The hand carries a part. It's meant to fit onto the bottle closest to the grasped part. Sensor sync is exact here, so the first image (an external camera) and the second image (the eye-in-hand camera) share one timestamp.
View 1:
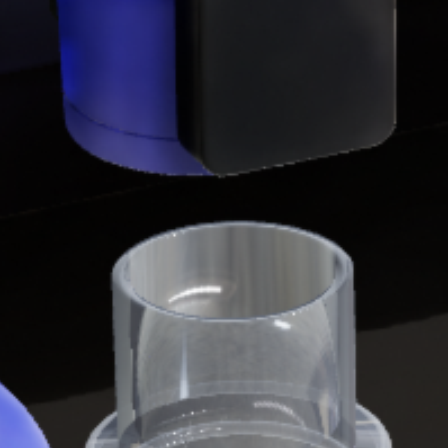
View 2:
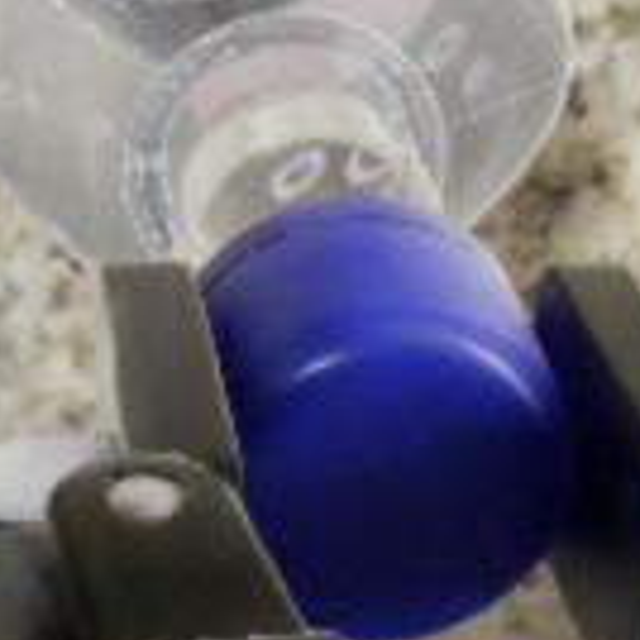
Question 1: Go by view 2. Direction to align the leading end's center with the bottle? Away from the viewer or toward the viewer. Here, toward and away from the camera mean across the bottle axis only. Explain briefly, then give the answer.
View 2: leading end at [341, 359], bottle at [311, 250]
View 1: leading end at [213, 110], bottle at [232, 272]
Let g be the gap along the axis, d the offset away from view 2's camera, and s the offset to the right in view 2
s ≈ -0.4 mm
In view 2 it looks 9.6 mm out along the axis: 0.42 g + 0.91 d = 9.6
In view 1 it looks 16.7 mm out along the axis: 0.9 g - 0.29 d - 0.32 s = 16.7
Solving: g = 19.0 mm, d = 1.8 mm
=> Toward
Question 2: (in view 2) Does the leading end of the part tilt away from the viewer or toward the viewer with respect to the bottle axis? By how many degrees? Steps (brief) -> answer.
If it were straight, the part would be seen about 28° from end-on
It's seen about 31° from end-on
Its back end leans 31 - 28 = 3° away from the viewer, so its leading end points toward the viewer
=> Toward, 3 degrees
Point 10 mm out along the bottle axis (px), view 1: [230, 185]
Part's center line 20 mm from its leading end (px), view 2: [381, 488]
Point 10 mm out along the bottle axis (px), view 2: [326, 296]
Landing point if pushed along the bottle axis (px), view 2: [312, 268]
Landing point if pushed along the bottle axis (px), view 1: [218, 276]
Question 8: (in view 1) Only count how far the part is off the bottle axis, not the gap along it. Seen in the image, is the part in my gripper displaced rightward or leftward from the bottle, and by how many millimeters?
Leftward, 1.5 mm
